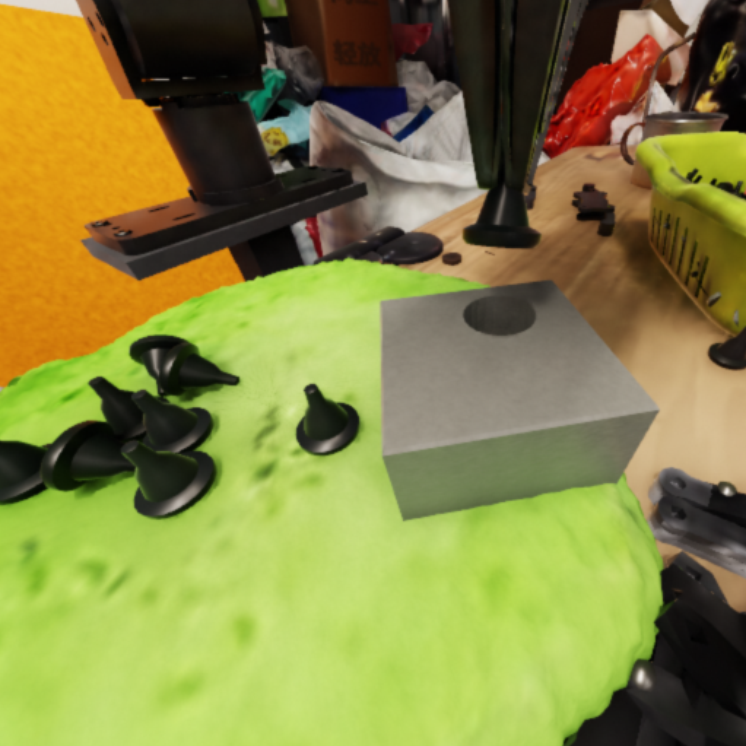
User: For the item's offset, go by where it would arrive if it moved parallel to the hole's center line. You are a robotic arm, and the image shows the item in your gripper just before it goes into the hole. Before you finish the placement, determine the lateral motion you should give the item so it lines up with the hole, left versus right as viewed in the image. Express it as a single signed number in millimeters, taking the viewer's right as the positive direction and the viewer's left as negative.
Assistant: +0.7 mm
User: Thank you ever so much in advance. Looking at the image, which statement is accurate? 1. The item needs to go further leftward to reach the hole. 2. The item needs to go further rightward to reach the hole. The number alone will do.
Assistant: 2
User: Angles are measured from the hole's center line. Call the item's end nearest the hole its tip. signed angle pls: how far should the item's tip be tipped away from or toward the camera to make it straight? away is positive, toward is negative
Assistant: +18.6°
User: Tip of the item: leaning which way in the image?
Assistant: Left
